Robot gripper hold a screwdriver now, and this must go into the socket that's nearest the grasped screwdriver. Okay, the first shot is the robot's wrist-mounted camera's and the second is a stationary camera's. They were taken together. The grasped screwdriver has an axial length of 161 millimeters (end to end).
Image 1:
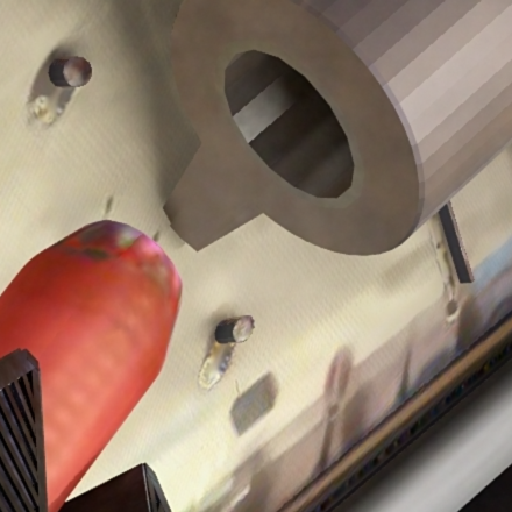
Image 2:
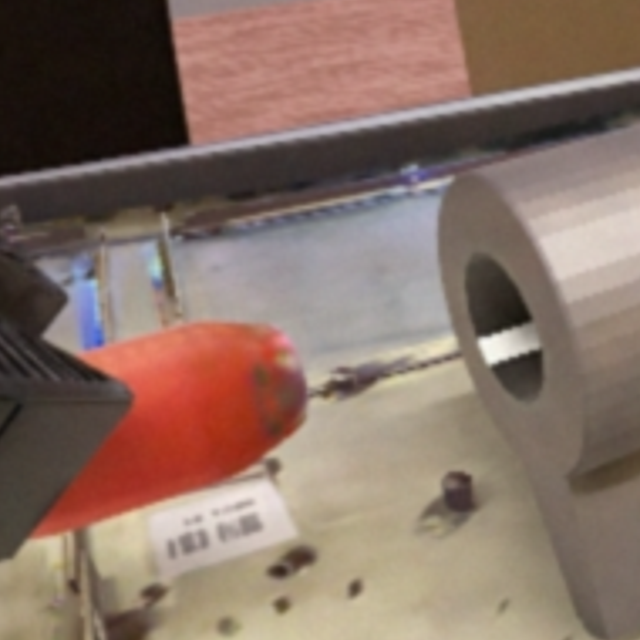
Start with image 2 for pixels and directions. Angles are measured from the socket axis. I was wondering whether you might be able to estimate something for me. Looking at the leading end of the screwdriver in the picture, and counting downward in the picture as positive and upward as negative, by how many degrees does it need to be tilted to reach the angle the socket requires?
+4°
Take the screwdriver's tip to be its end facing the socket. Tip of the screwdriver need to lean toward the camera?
Yes
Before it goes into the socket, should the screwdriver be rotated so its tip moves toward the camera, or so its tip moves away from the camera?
It should be rotated so its tip moves toward the camera.
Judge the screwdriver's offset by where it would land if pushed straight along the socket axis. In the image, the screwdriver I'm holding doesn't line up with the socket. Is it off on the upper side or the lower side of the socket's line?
upper
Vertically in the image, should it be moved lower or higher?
Lower
